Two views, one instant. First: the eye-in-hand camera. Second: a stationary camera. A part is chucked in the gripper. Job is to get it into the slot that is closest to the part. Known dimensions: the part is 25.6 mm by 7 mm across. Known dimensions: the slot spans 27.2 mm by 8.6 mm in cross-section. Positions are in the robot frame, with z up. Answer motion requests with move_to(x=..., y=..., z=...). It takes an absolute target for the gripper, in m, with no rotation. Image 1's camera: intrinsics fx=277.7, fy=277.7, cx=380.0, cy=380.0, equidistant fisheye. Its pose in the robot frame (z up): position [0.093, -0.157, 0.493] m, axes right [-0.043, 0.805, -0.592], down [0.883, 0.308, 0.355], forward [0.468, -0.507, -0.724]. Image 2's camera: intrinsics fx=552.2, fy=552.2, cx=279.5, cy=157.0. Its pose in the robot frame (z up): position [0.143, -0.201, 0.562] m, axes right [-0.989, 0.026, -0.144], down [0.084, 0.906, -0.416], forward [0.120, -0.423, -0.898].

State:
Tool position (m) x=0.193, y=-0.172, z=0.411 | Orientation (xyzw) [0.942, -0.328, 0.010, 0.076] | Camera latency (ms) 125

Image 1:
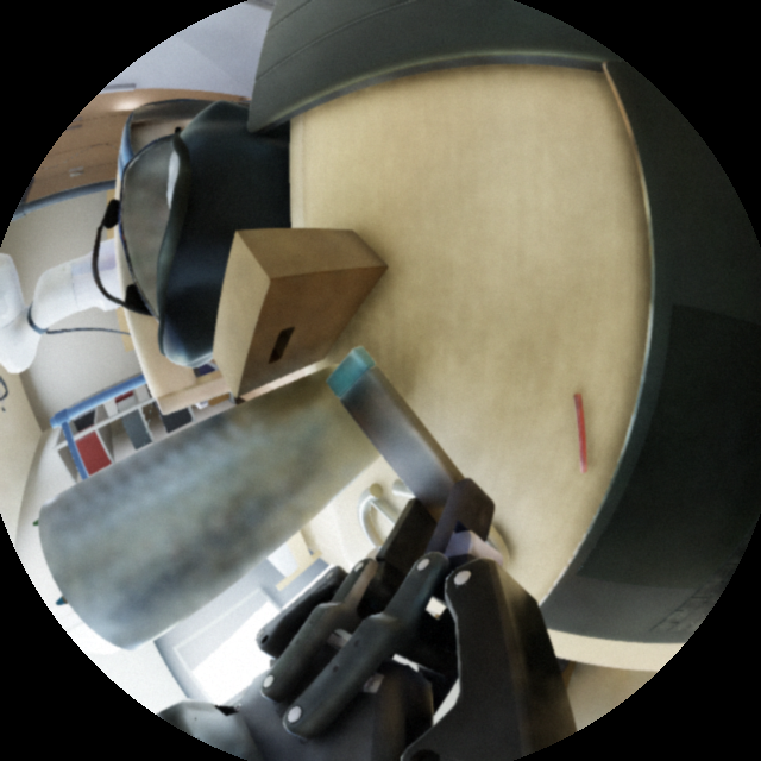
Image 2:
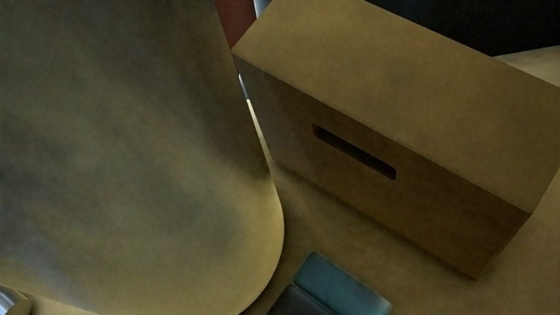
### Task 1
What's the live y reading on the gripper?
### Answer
-0.172 m

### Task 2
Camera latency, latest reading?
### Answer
125 ms
